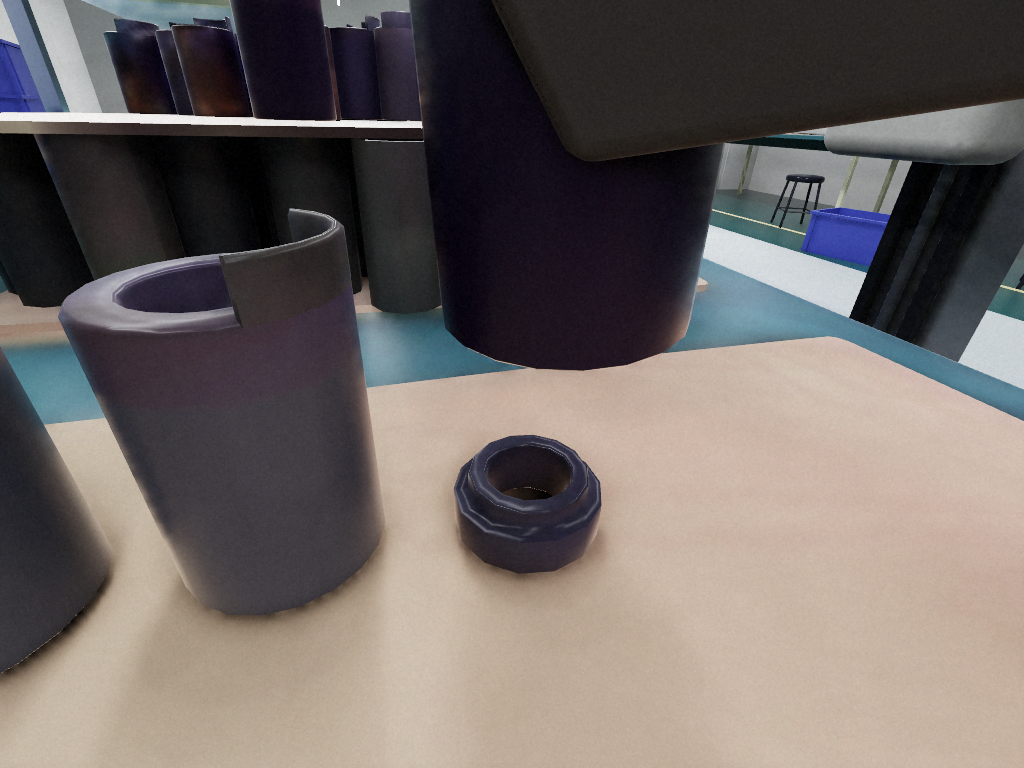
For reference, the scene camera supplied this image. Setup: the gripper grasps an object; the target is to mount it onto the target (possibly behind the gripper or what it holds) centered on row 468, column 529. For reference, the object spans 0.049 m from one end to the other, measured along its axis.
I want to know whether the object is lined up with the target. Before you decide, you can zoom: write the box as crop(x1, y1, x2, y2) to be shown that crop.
crop(350, 30, 900, 580)
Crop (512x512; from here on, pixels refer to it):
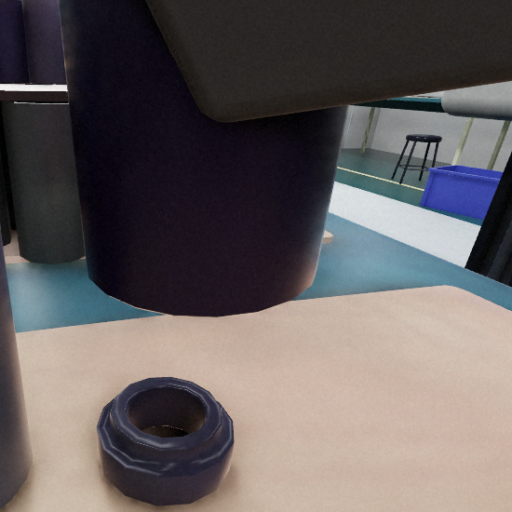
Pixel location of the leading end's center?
(198, 263)
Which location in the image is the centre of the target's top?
(166, 408)
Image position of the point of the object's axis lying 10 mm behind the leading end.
(201, 189)
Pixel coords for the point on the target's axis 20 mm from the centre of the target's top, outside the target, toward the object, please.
(172, 308)
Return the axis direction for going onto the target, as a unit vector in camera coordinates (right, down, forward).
[-0.03, 0.87, 0.49]
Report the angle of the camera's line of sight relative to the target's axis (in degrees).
51 degrees
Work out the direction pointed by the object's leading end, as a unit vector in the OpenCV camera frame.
[0.02, 0.84, 0.53]
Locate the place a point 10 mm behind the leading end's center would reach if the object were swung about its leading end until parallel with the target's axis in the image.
(204, 188)
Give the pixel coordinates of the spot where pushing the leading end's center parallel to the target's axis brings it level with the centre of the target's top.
(184, 427)
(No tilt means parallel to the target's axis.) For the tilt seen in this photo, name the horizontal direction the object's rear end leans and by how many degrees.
Left, 2°
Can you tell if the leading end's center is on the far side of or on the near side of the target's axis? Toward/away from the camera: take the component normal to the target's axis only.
Near side
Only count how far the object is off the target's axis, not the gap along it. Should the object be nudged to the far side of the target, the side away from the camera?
Yes
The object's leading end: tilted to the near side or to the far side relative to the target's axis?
Far side
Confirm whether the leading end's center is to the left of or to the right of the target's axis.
Right
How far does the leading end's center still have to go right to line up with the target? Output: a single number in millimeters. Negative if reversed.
-3
